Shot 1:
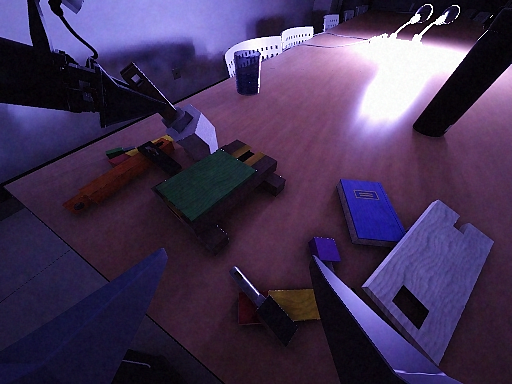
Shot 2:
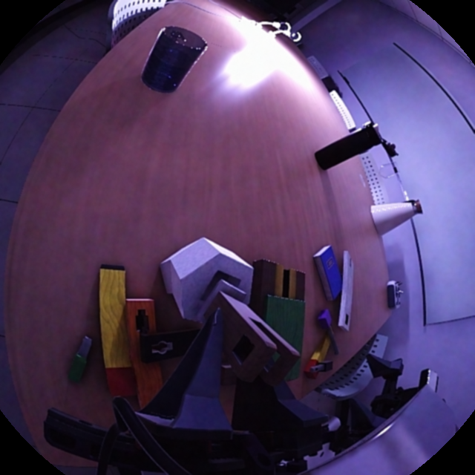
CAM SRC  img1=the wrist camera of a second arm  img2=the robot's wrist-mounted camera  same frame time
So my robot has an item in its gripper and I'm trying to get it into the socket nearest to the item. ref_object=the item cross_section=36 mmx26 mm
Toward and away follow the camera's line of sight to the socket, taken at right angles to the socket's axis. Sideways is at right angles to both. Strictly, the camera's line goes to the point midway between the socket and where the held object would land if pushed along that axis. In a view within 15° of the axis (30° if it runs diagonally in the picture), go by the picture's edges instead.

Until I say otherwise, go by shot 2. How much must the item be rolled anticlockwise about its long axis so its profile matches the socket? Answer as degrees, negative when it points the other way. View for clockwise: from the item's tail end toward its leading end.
+6
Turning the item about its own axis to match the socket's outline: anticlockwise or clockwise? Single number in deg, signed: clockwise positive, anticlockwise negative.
-6
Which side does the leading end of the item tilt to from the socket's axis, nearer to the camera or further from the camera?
further
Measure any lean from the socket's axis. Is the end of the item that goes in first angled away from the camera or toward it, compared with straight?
away
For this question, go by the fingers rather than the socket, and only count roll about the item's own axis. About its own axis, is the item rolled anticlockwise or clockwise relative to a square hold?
clockwise
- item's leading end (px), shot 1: [175, 118]
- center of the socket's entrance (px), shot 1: [182, 122]
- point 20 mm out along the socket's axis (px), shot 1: [173, 114]
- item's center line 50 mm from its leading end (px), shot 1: [148, 90]
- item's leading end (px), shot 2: [220, 304]
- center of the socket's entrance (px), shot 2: [219, 293]
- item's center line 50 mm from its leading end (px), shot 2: [247, 337]
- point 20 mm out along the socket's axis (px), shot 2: [229, 306]
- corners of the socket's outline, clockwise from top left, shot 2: [217, 269], [242, 280], [220, 314], [195, 307]
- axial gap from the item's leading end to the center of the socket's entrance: 12 mm
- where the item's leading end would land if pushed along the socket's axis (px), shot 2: [214, 296]
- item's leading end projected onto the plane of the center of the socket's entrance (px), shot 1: [180, 123]
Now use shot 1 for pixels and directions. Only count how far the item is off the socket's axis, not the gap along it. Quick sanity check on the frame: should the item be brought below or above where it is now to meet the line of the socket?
Above
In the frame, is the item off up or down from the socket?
down
